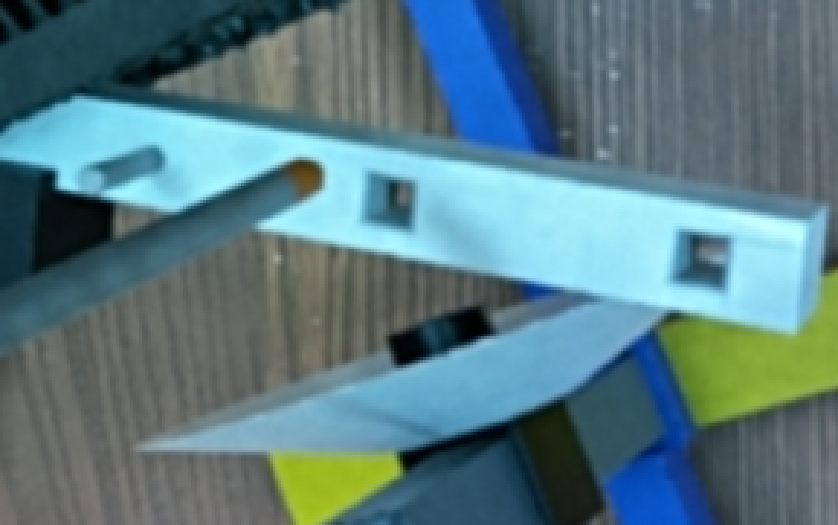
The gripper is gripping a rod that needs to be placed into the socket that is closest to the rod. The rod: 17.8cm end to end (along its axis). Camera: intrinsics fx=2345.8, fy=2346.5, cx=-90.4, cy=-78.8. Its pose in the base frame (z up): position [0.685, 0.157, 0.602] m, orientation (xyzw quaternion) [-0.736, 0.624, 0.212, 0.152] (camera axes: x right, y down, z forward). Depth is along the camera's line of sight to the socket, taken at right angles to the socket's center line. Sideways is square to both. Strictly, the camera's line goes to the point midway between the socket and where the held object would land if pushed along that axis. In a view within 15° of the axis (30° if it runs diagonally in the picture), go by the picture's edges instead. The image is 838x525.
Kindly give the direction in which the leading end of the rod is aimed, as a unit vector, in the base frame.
[0.02, 0.02, -1.00]
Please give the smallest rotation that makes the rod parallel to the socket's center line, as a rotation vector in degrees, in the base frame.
[-1, 1, 0]
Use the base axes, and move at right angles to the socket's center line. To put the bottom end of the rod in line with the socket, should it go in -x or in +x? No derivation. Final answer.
-x
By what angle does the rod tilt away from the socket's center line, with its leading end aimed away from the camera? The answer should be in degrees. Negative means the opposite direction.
+0.3
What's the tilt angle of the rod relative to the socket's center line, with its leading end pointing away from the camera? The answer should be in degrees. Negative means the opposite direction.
+0.3
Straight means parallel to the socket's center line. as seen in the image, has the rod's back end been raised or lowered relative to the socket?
it's been lowered.
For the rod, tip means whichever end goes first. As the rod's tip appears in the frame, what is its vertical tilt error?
Tip tilted up
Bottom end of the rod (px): [316, 172]
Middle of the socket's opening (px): [388, 202]
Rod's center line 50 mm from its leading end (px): [156, 248]
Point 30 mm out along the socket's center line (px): [307, 238]
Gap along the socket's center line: 22.2 mm
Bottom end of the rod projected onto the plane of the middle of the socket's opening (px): [375, 150]
